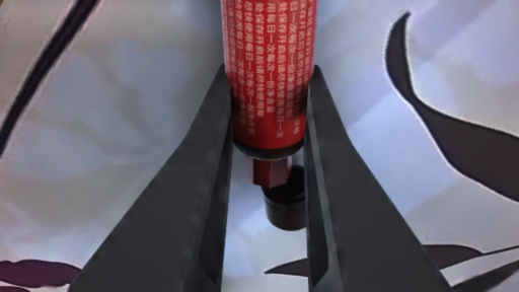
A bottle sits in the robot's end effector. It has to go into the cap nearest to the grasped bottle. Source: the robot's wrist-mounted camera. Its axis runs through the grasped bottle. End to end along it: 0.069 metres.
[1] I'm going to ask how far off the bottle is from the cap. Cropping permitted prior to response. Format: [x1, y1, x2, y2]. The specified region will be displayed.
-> [140, 0, 390, 250]
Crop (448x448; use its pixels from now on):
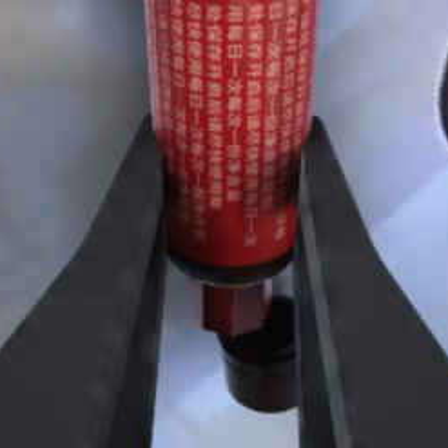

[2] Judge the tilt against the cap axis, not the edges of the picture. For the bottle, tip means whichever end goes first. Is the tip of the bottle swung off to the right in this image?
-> No.

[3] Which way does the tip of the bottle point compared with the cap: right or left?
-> Left

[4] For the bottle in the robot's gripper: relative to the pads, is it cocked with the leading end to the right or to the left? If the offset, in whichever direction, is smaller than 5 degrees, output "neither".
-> neither

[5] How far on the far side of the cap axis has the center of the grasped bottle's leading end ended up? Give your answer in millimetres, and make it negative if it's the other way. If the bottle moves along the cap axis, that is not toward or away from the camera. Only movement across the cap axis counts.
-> -1.2
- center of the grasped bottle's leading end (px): (230, 309)
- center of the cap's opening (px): (266, 324)
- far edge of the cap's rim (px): (262, 299)
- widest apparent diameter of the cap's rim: 77 px
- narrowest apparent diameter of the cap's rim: 53 px
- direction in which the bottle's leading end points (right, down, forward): [0.01, 0.79, 0.62]
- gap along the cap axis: 6.3 mm
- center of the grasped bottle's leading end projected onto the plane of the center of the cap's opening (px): (233, 332)
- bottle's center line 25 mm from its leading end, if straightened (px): (214, 201)
